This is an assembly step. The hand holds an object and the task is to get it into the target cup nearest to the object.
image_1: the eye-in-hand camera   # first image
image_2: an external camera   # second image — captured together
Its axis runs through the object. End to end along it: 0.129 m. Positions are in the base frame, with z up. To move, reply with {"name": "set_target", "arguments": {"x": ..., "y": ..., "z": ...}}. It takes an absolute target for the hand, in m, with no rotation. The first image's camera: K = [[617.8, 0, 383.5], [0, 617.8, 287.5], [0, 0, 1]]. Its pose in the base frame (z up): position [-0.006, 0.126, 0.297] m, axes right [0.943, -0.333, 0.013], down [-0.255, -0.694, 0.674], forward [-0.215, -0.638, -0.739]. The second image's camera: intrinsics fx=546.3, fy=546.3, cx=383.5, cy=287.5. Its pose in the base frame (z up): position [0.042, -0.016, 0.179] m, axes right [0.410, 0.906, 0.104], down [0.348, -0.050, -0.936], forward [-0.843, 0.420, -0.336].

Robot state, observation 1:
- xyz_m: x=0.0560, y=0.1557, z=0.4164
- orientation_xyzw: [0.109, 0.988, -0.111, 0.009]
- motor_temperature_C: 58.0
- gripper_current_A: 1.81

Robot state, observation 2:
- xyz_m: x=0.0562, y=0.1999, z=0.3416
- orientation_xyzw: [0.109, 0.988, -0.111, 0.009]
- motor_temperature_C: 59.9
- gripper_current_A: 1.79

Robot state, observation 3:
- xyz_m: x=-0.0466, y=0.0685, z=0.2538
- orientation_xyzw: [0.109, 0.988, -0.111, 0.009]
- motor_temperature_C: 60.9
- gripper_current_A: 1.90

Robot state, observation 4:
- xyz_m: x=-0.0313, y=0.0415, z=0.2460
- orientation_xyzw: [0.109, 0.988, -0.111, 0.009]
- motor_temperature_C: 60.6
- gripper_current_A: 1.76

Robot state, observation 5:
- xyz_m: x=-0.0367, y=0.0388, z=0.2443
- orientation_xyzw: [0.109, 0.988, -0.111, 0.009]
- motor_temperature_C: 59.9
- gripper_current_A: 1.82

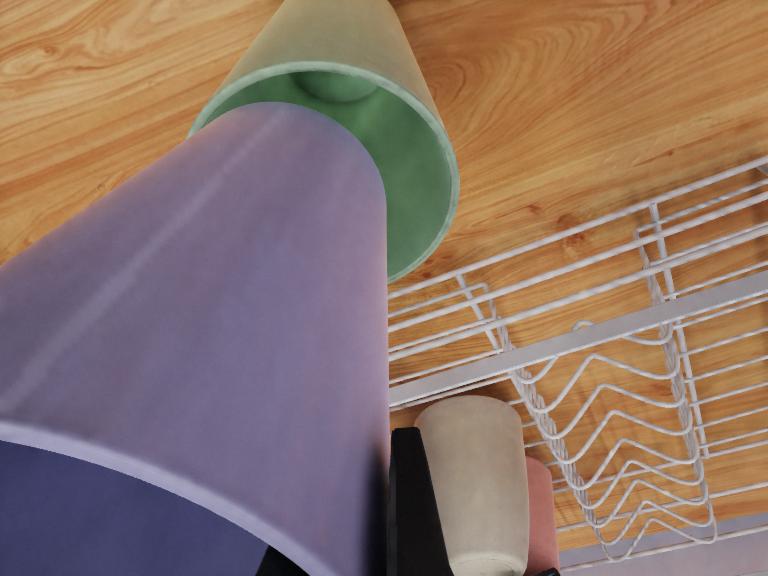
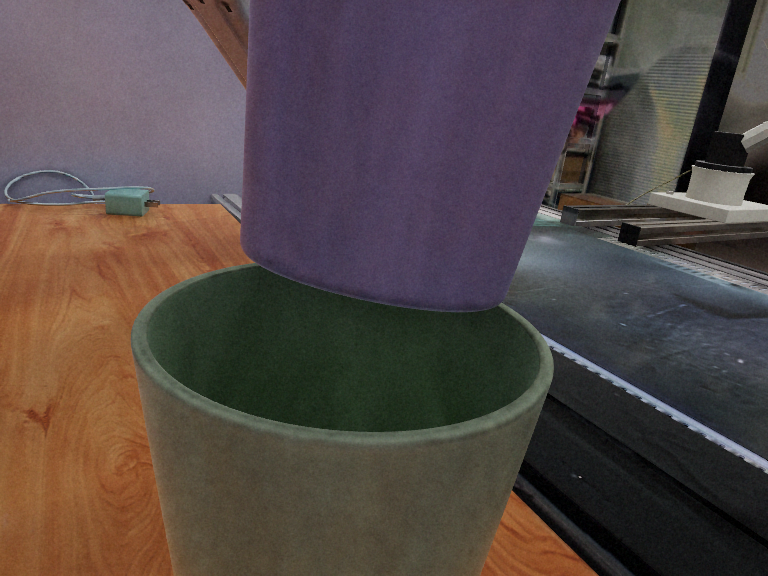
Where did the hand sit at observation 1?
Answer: x=0.0560, y=0.1557, z=0.4164

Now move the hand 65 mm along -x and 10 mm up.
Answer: {"name": "set_target", "arguments": {"x": -0.1017, "y": 0.0388, "z": 0.2543}}
